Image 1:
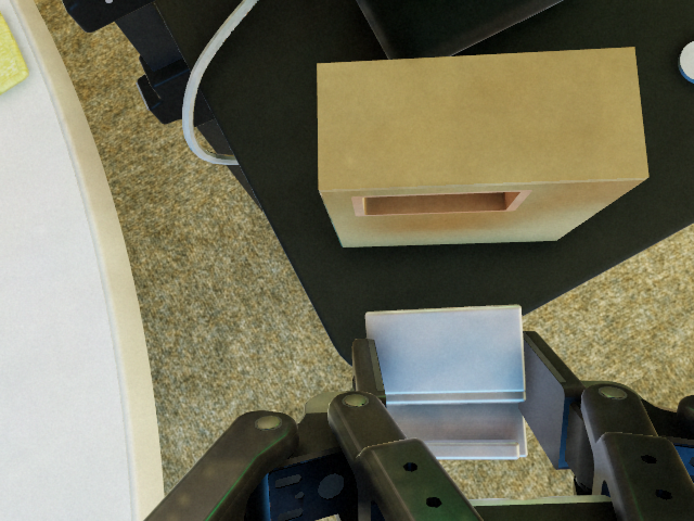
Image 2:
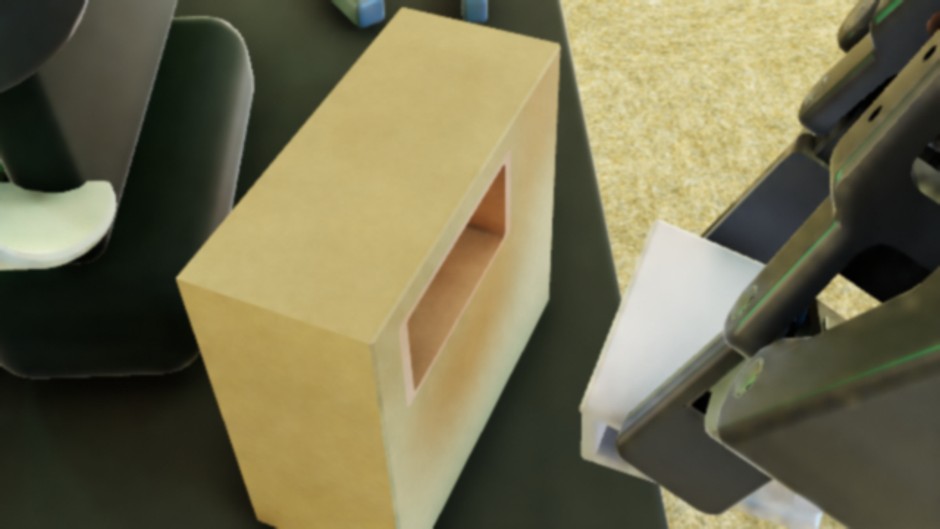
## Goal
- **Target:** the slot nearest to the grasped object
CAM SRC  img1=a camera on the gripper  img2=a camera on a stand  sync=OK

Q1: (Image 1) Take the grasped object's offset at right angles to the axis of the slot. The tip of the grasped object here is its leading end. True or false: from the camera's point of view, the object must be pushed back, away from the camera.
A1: False
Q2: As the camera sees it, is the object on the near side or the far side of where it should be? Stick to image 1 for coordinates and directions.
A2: the far side
